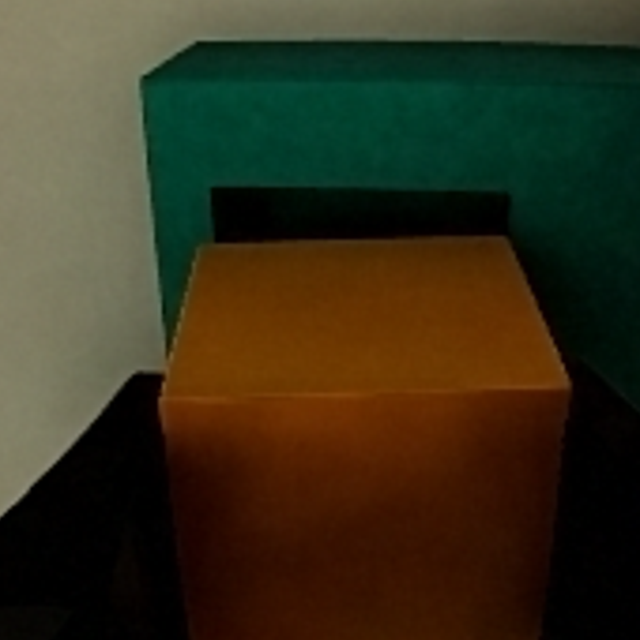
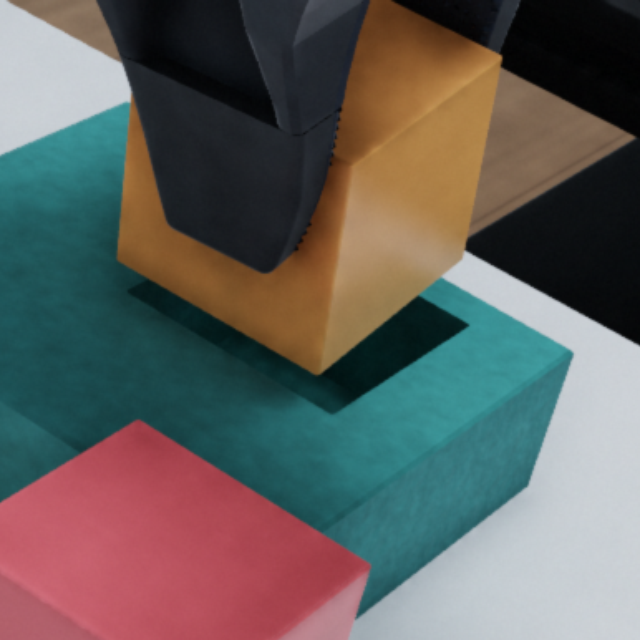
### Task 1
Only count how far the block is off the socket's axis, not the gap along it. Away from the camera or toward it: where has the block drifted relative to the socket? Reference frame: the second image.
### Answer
Away from it

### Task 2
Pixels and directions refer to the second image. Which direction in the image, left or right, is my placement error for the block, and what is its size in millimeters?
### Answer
Left, 3 mm

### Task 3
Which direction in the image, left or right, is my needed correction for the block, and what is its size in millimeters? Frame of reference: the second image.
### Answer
Right, 3 mm

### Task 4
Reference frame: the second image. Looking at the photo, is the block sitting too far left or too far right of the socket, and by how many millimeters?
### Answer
Too far left, 3 mm

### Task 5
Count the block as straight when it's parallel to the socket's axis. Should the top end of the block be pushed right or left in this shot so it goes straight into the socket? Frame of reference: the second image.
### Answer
Right.

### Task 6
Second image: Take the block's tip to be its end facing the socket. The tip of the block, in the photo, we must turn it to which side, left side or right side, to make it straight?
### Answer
left

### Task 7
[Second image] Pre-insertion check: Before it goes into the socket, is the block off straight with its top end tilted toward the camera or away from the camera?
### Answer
Its top end is tilted 8° toward the camera.

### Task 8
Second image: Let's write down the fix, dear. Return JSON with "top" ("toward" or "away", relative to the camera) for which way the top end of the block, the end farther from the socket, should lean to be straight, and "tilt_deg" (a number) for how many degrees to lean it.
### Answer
{"top": "away", "tilt_deg": 8}

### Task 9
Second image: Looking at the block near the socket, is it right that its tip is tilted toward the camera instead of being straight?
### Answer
No
